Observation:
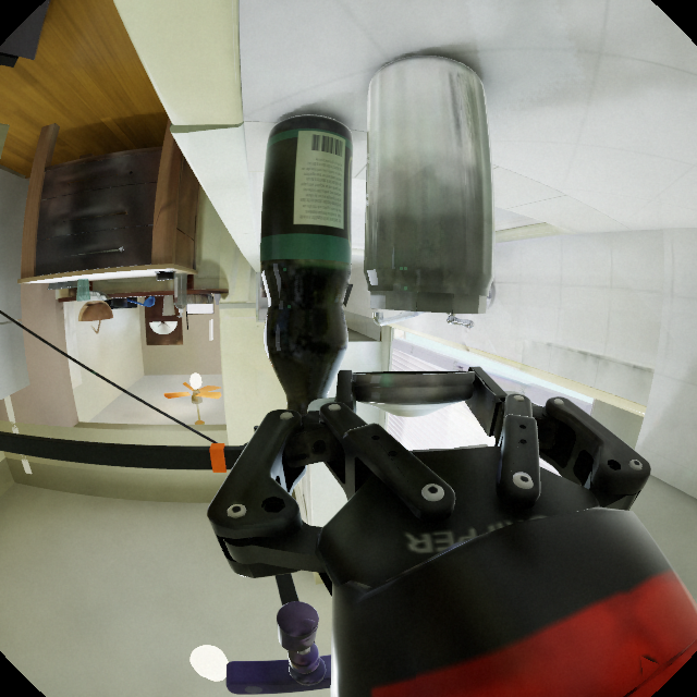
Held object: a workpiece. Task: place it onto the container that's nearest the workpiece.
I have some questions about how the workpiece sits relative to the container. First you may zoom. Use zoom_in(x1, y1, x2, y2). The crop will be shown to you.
zoom_in(290, 210, 580, 500)
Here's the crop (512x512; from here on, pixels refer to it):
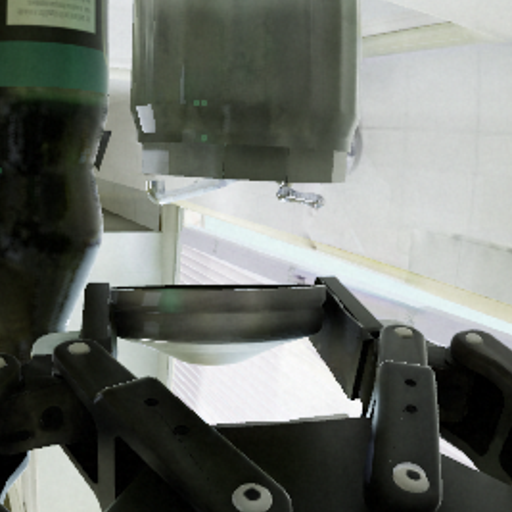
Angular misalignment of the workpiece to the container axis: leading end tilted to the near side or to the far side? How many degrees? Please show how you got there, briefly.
Leading end at [213, 286]
20 mm back along its center line: [213, 352]
If it were straight, that would be at [208, 348]
The difference has a component of 5.0 px to the near side
At about 1.14 px/mm, that's 5.0 / 1.14 = 4.4 mm
Its tail end leans asin(4.4 / 20) = 13° that way, so its leading end points to the far side
Final answer: 13° to the far side
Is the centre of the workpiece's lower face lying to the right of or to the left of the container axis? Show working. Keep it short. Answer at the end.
Leading end at [213, 286], container at [242, 176]
Gap along the axis ≈ 33.3 mm
Pushed straight on, it lands at [220, 175]
Its miss has a component of 22.3 px left
Scale that way ≈ 3.35 px/mm
Offset = 22.3 / 3.35 = 6.7 mm
Final answer: Left
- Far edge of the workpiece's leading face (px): [217, 284]
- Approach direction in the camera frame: [0.03, -0.98, -0.18]
